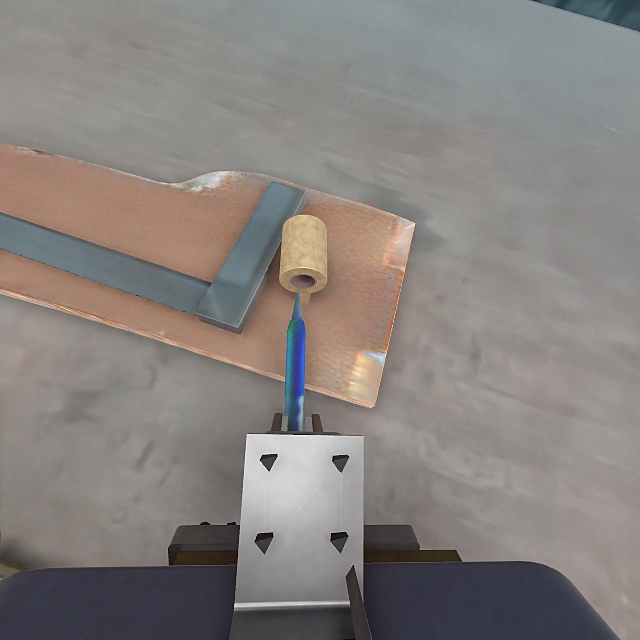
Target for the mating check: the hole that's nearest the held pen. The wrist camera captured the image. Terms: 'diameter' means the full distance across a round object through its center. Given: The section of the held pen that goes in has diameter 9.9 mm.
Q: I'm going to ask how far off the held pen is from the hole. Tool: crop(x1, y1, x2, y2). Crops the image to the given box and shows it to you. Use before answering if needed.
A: crop(220, 250, 340, 370)
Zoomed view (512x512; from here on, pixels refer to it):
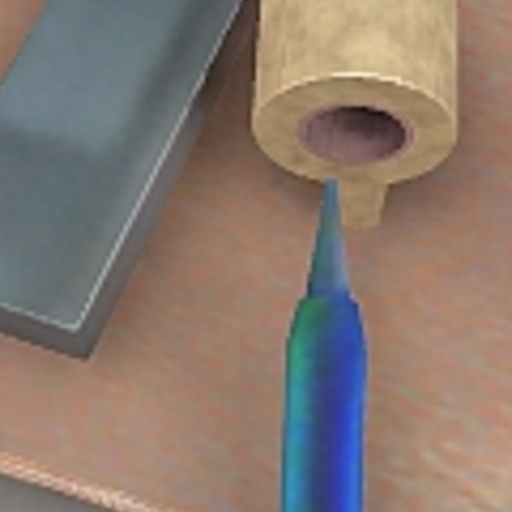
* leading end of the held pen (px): (331, 180)
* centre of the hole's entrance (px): (355, 134)
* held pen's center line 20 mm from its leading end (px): (327, 314)
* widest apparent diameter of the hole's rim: 102 px
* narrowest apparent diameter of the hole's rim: 55 px
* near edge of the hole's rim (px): (356, 106)
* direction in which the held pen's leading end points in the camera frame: [0.01, -0.97, 0.23]
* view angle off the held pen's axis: 72°
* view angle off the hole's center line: 58°
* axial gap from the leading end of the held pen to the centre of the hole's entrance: 10.0 mm
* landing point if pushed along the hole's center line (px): (333, 122)
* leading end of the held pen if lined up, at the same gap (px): (353, 192)

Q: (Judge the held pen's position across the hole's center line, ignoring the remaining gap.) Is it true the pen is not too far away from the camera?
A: Yes

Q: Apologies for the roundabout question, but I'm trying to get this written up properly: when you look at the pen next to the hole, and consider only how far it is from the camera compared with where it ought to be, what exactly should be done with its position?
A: Move it farther from the camera

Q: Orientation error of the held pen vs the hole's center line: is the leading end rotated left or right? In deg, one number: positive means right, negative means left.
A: 0

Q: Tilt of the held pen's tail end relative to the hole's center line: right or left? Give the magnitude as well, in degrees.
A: 0°

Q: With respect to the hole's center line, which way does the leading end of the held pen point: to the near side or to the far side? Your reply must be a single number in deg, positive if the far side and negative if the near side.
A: -12
